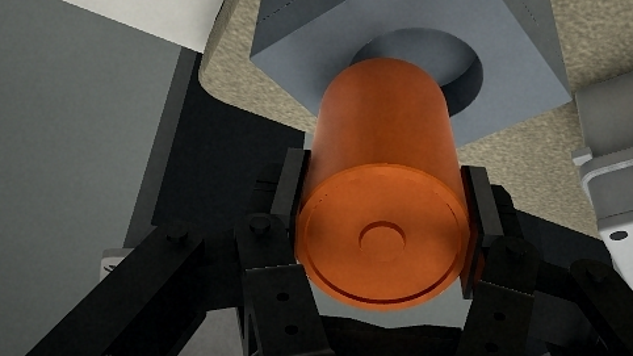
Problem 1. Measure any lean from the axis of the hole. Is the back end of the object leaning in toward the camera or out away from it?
toward
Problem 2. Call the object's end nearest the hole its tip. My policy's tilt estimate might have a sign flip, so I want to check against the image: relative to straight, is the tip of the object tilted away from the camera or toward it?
The tip is tilted away from the camera.
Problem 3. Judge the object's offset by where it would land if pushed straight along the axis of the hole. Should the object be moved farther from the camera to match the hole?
No
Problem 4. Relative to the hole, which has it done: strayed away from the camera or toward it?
away
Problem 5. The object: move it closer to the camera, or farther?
Closer
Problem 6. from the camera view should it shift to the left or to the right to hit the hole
to the right
